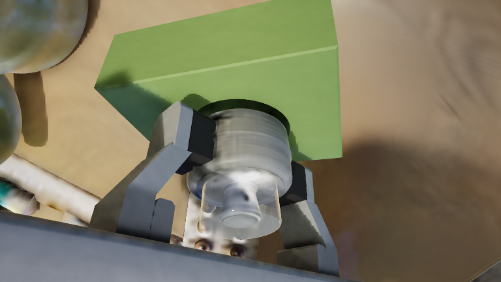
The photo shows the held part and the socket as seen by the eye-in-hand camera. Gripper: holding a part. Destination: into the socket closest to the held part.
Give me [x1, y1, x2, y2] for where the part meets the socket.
[160, 60, 380, 280]
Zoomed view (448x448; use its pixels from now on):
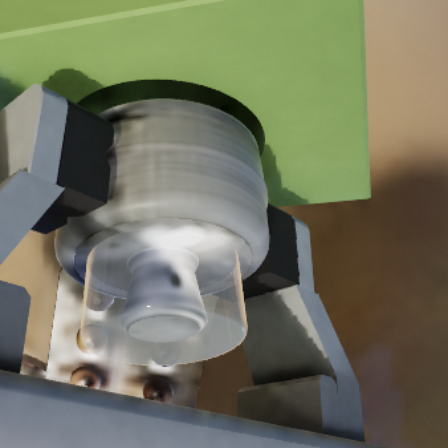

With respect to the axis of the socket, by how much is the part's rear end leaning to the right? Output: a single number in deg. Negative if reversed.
4

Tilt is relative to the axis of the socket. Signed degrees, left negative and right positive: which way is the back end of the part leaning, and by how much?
+4°

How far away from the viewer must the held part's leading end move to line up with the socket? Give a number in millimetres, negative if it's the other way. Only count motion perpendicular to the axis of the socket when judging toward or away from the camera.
0.6

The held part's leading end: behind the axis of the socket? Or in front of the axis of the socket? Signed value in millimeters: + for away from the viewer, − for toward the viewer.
-0.6

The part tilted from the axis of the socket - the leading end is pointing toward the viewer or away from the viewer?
away

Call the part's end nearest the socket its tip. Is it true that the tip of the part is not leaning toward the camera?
Yes
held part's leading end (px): [161, 160]
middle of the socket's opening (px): [164, 143]
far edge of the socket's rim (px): [161, 191]
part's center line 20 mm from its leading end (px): [163, 248]
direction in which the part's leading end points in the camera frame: [-0.04, -0.82, 0.58]
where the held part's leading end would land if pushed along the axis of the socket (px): [162, 141]
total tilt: 6°
